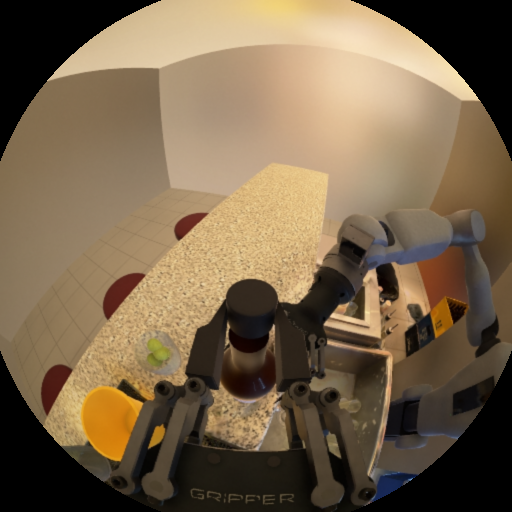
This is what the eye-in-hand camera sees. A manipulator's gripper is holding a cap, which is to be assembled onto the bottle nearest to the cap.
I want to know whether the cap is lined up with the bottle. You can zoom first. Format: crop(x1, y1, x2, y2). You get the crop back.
crop(190, 290, 300, 400)
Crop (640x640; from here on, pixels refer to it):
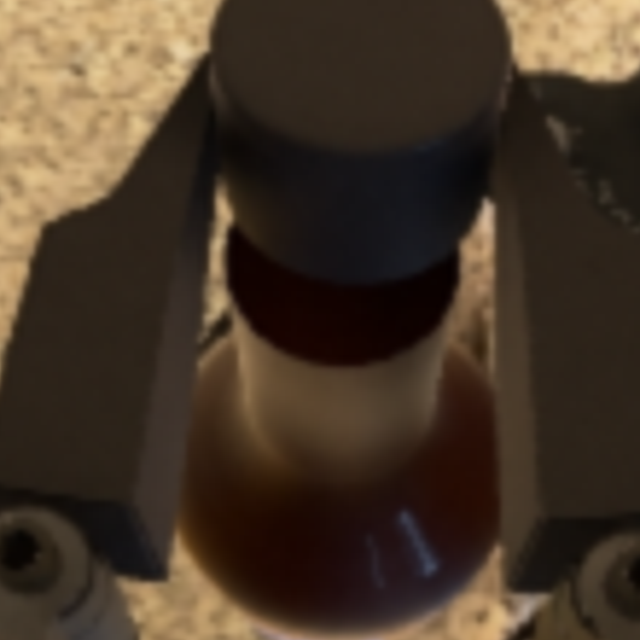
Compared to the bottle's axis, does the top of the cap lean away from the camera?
yes
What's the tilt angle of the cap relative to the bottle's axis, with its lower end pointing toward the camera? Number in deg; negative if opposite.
+9
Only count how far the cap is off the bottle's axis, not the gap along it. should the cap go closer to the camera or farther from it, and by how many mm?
closer to the camera, 8 mm
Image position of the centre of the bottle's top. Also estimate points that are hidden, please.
(342, 252)
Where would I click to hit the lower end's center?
(355, 170)
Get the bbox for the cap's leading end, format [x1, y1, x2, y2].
[222, 72, 488, 282]
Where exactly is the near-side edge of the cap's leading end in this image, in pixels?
(352, 284)
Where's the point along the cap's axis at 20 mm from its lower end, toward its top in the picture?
(360, 56)
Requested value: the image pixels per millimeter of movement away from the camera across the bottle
7.7
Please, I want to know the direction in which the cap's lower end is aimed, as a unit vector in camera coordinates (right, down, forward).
[-0.04, 0.83, 0.56]
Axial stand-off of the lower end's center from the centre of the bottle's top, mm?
5 mm
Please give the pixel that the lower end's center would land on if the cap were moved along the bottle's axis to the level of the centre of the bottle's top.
(354, 191)
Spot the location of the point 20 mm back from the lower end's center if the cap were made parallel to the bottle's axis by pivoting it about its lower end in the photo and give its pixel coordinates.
(359, 79)
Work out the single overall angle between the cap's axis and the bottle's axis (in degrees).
9°
